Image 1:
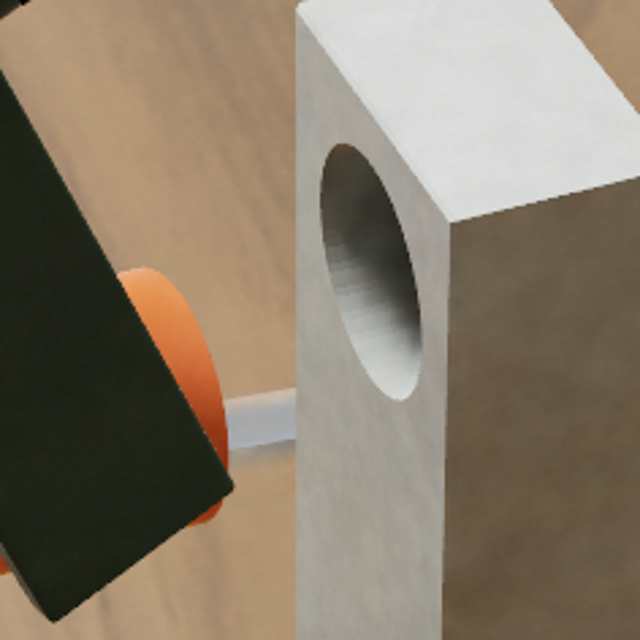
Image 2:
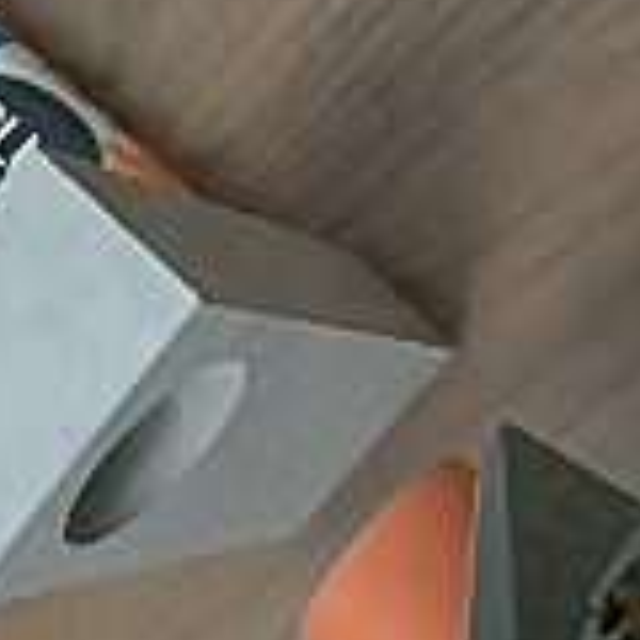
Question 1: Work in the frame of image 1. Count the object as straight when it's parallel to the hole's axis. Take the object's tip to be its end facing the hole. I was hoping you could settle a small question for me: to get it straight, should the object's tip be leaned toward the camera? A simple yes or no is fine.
Yes
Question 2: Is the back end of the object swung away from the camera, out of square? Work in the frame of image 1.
No
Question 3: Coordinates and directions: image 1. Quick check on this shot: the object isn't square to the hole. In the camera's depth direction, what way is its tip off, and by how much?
Away from the camera, 5°
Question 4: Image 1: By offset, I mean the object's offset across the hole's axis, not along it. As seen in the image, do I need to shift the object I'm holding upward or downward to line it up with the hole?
upward
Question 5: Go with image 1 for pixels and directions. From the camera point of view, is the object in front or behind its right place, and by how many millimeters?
In front, 5.6 mm
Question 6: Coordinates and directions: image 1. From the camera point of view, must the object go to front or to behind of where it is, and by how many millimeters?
To behind, 5.6 mm
